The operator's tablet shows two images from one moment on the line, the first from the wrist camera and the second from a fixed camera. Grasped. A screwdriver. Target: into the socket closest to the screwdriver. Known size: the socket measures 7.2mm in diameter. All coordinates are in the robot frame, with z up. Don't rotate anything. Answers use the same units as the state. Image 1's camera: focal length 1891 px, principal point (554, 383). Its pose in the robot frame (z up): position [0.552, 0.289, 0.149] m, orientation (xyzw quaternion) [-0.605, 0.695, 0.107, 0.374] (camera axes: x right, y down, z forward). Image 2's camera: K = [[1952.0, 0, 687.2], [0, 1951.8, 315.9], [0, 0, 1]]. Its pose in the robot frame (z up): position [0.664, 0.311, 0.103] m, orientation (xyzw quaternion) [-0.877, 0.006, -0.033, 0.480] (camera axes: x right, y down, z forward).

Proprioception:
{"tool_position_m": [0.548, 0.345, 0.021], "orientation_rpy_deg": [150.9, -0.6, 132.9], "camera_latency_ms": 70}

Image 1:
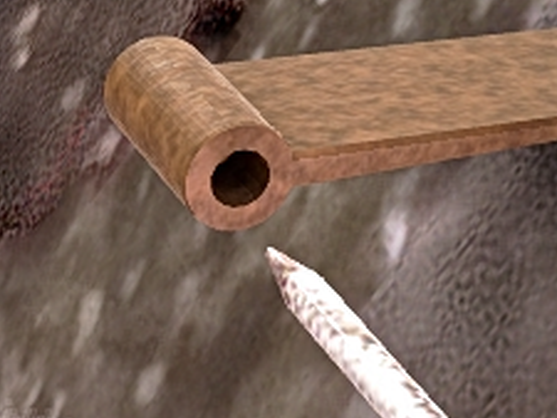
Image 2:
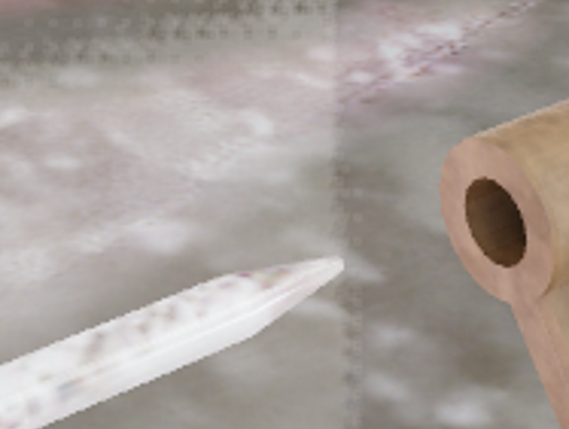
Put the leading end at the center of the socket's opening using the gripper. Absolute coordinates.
[0.559, 0.351, 0.021]
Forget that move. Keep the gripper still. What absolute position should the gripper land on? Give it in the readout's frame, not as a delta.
[0.548, 0.345, 0.021]
